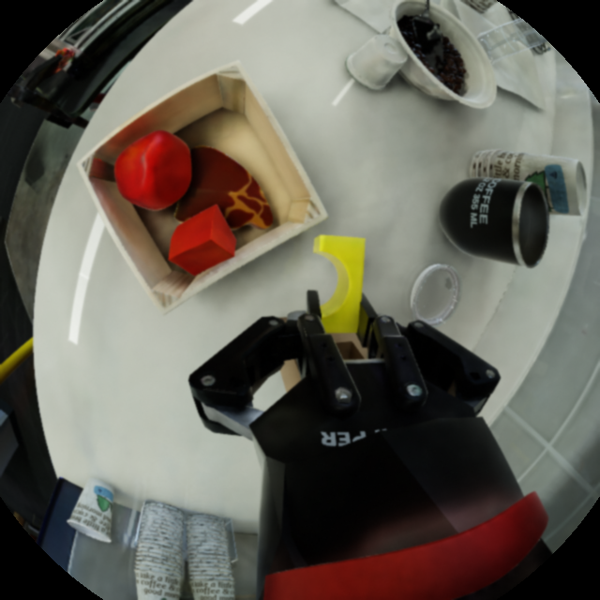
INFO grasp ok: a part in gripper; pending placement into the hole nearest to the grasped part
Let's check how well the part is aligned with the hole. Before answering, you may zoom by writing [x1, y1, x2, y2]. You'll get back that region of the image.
[230, 200, 450, 420]
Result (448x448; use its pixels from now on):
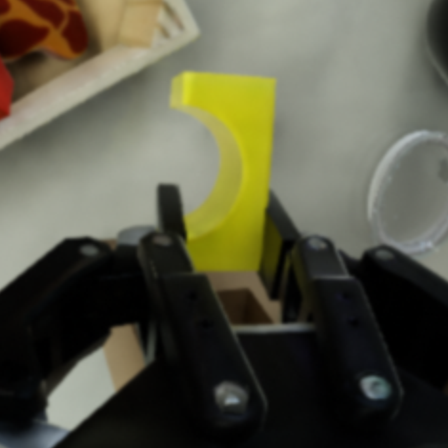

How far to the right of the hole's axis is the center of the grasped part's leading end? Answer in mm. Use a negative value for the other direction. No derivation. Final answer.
-8.3

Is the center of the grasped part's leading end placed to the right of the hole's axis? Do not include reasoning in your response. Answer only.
no

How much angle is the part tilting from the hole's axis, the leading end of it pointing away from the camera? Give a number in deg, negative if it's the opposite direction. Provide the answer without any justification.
-10.0

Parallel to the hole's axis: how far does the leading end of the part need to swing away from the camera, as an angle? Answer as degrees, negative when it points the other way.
10.0

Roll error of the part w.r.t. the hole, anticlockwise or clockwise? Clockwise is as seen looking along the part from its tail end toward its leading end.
clockwise

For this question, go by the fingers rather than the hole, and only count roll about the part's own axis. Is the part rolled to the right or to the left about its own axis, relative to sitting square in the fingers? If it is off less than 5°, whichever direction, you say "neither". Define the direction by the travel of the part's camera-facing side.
neither

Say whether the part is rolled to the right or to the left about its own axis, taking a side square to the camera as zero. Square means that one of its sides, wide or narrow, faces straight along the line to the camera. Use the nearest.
right

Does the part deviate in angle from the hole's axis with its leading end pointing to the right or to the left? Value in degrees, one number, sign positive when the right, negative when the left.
1.6

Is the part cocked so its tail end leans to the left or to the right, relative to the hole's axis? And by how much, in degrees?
left, 1.6°

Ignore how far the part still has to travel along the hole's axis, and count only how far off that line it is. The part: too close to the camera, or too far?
Too close

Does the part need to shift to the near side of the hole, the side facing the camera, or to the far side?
far
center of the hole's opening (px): [228, 313]
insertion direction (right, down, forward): [-0.04, 0.95, 0.32]
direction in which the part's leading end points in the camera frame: [-0.05, 0.99, 0.15]
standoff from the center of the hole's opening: 22.3 mm
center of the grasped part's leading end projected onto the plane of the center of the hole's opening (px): [205, 313]
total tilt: 10.1°
